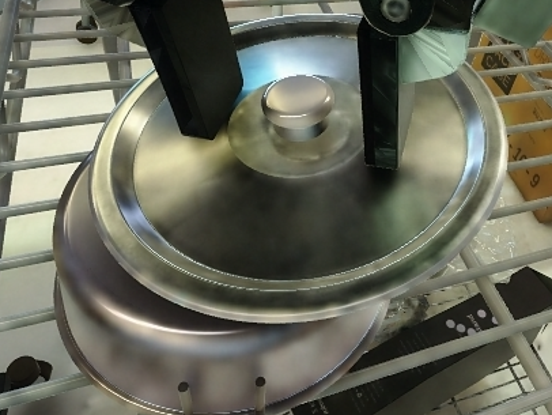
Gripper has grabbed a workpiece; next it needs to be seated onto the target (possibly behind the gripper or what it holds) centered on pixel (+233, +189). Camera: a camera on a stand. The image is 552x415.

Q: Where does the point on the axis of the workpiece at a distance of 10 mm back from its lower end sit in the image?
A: [298, 104]
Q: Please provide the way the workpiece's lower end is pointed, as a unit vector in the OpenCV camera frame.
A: [0.02, 0.70, 0.71]
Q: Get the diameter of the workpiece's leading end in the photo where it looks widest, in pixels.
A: 351 px
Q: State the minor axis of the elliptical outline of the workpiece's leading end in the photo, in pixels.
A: 253 px
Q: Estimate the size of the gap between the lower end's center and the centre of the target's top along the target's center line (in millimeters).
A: 21 mm
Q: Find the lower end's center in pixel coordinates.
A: [303, 134]
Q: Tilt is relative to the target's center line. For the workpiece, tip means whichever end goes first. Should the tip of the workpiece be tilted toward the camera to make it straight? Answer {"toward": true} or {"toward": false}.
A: {"toward": true}
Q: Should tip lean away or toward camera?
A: toward
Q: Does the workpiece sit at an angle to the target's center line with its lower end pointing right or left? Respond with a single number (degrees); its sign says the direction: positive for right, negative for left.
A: 10
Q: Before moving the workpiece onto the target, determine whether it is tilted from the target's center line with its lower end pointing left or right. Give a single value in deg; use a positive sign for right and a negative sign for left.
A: 10
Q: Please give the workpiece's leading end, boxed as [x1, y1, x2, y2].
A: [127, 34, 474, 291]
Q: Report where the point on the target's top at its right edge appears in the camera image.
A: [386, 189]
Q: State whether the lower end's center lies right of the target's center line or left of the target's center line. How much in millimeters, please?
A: right, 17 mm
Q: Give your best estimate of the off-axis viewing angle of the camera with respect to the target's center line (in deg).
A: 41 degrees
